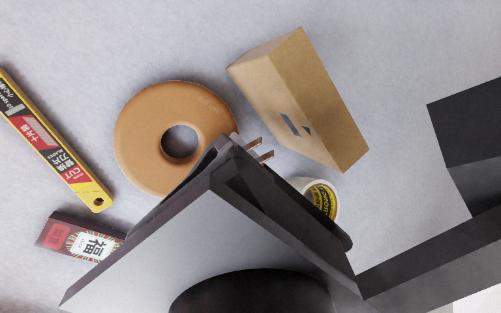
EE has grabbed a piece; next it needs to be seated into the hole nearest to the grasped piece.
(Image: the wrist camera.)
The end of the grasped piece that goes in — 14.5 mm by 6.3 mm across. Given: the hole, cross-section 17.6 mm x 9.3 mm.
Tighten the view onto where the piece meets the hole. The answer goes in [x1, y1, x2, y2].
[220, 70, 320, 170]
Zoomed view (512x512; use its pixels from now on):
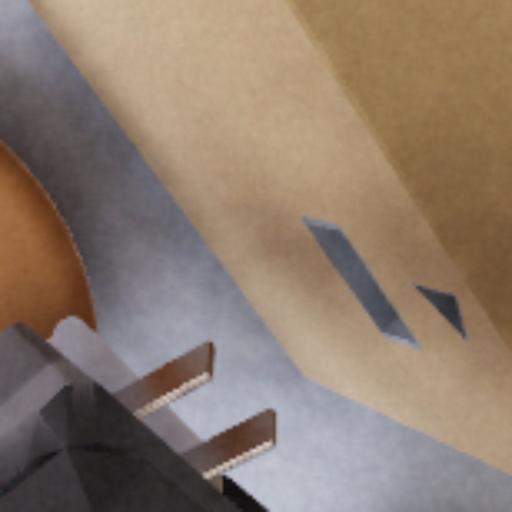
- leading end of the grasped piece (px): (244, 393)
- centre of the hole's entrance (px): (361, 283)
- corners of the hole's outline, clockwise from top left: (306, 223), (340, 231), (417, 344), (380, 331)
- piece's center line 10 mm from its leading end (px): (178, 428)
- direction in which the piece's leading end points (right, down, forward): [0.79, -0.41, -0.46]
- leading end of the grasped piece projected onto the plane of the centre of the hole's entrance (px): (365, 286)
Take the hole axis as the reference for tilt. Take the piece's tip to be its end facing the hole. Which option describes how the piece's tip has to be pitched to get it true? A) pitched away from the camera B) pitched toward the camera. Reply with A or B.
A
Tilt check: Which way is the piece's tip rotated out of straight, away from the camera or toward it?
The tip is rotated 32.5° toward the camera.
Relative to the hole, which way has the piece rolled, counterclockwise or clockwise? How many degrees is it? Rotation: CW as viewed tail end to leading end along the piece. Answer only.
9.3 deg clockwise
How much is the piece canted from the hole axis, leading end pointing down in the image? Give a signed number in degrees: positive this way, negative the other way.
12.6
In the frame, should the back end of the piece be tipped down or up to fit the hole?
down
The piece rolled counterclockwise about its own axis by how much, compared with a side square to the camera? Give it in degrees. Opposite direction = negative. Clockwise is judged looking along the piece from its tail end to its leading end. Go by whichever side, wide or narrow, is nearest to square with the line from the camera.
-35.1
